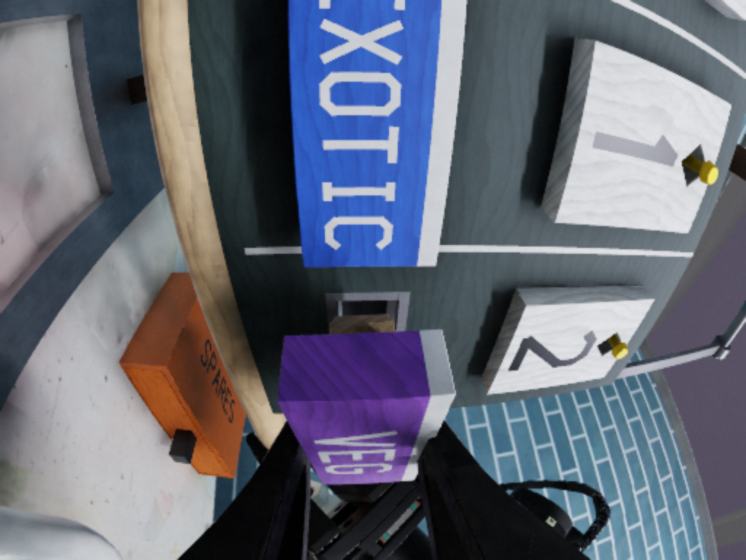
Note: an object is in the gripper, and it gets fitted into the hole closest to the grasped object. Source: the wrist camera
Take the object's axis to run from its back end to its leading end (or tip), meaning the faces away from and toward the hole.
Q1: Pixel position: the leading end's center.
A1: (362, 350)
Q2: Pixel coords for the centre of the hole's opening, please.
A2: (366, 343)
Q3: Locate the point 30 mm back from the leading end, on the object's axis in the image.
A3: (367, 436)
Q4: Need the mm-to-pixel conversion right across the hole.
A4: 2.7
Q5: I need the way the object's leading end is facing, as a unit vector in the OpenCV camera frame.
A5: [-0.06, -0.71, 0.71]
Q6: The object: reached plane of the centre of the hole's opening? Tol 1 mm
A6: No
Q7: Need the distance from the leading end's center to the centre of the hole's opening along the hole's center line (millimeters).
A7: 12.6 mm
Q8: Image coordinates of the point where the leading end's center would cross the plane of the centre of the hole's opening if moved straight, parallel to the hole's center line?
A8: (361, 323)
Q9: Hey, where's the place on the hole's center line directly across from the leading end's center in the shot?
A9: (368, 369)
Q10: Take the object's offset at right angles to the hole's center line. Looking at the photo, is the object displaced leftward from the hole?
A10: Yes
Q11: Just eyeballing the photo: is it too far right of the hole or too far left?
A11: It's too far left.
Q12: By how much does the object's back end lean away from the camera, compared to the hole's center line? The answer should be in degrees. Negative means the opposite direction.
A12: 7
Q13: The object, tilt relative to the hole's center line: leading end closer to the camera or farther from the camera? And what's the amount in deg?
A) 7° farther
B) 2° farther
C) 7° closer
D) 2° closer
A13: C
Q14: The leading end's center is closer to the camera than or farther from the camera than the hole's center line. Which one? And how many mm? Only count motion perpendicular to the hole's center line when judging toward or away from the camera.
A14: Closer, 10.8 mm
